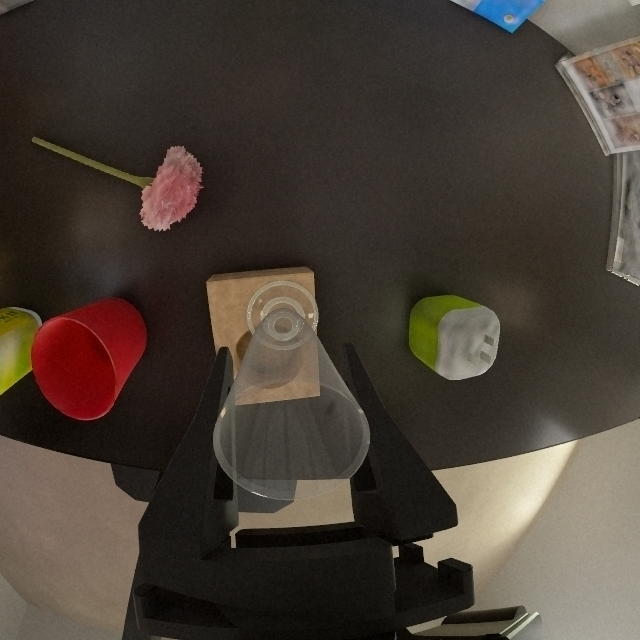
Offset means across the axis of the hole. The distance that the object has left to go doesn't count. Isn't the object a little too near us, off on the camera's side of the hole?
Yes
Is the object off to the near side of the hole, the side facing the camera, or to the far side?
near
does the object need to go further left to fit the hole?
yes
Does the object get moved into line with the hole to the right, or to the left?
left
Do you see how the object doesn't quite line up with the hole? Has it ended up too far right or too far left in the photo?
It's ended up too far right.
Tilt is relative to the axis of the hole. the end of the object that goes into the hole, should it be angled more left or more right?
left
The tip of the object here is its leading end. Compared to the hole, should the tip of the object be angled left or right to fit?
Left.
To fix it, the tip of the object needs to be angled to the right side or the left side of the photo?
It needs to be angled to the left side.
